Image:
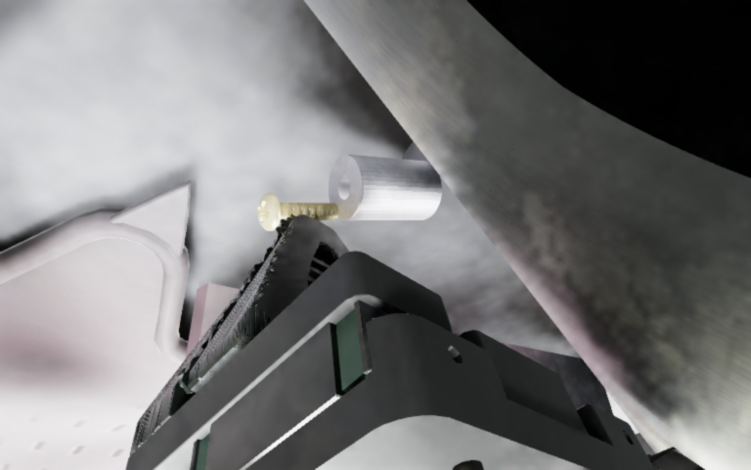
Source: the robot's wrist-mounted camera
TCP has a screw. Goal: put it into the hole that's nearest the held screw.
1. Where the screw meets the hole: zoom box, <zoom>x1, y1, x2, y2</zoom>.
<zoom>240, 160, 390, 310</zoom>
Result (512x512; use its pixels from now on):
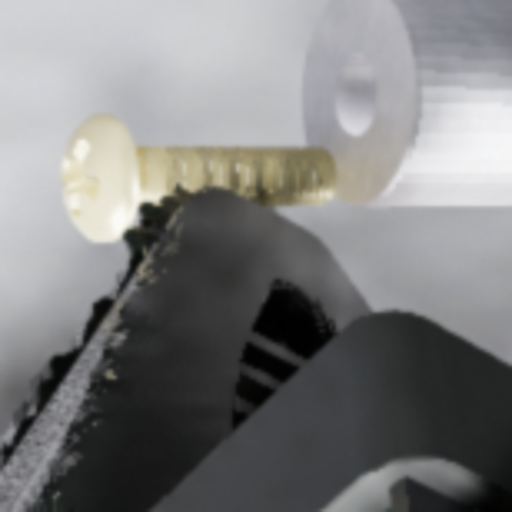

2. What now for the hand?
Swing the screw's back end 6.4° away from the camera, pivoting on its leading end. Shift the screw 8 mm up in the image and 6 mm toward the camera. Then push it straight in.
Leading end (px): (319, 176)
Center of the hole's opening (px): (355, 94)
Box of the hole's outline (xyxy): [335, 54, 377, 135]
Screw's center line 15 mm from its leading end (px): (195, 177)
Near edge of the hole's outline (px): (377, 94)
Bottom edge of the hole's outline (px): (354, 135)
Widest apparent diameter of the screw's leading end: 58 px
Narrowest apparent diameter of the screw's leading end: 34 px
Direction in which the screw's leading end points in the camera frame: [0.75, -0.04, 0.66]
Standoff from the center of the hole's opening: 0 mm
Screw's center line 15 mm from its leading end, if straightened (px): (186, 175)
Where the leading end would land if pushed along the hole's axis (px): (323, 176)
